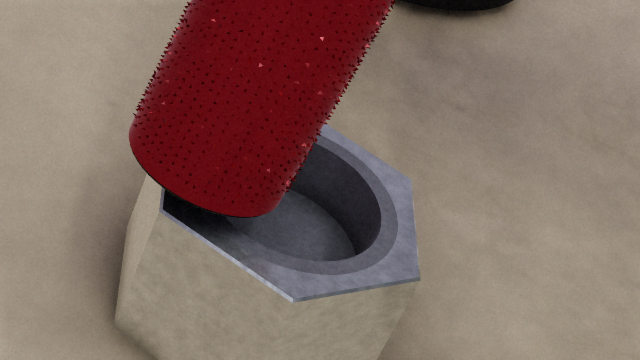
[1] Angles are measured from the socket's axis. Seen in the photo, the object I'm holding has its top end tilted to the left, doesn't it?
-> No
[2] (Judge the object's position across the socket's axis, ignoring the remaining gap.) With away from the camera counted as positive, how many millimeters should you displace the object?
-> 12 mm
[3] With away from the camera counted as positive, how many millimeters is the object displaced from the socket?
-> -12 mm
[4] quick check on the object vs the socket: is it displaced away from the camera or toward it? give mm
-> toward the camera, 12 mm
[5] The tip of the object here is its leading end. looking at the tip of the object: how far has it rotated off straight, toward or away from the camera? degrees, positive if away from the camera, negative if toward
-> -8.1°
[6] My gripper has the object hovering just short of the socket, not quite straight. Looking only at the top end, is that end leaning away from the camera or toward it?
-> Away from the camera.
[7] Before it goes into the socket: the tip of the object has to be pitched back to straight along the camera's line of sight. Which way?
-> Away from the lens
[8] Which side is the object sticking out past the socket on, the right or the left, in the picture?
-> left
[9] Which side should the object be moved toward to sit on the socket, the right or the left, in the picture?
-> right
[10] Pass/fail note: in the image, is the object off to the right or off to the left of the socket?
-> Off to the left
